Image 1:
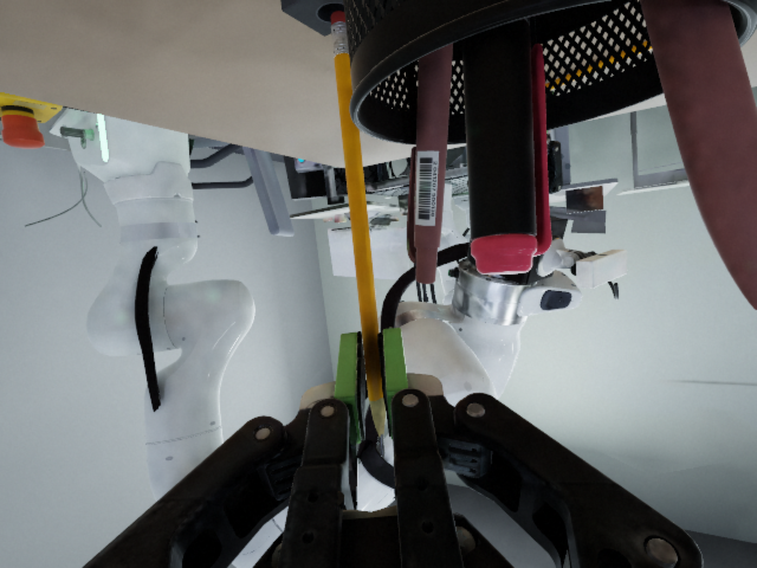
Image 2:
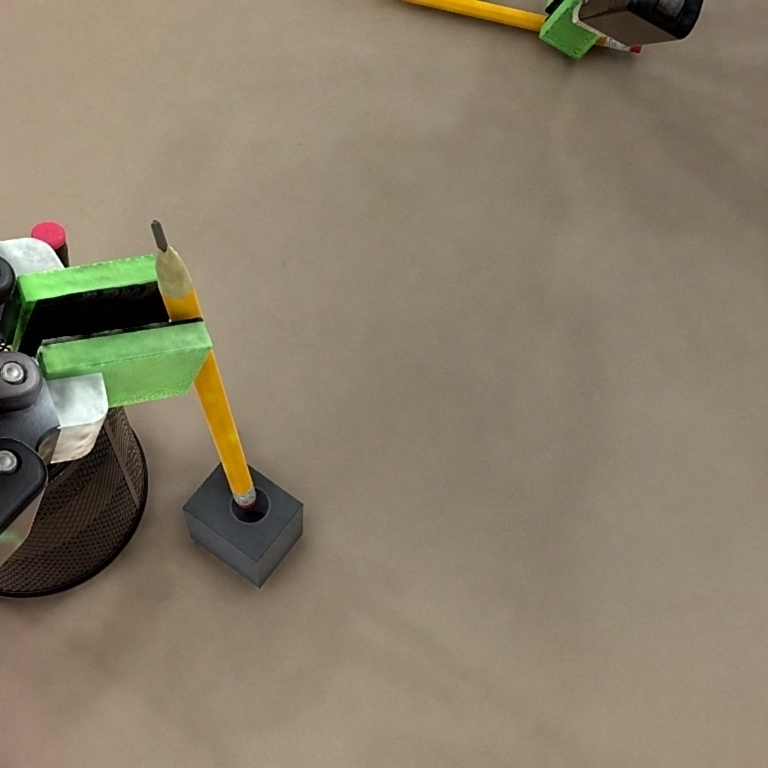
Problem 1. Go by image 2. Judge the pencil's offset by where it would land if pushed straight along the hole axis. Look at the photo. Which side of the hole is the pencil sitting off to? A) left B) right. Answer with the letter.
A
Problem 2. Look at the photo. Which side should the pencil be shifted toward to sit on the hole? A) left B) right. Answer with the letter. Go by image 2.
B
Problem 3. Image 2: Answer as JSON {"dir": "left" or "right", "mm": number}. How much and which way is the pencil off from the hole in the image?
{"dir": "left", "mm": 1.1}
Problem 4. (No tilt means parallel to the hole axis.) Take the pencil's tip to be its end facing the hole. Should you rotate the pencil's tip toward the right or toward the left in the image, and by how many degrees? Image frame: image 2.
Toward the left, 3.4°
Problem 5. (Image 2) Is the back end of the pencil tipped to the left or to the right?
left
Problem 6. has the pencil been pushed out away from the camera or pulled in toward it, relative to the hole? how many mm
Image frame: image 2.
pushed out away from the camera, 1.9 mm
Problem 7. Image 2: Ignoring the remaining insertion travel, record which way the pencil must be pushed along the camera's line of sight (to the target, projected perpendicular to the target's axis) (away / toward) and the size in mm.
Toward, 1.9 mm
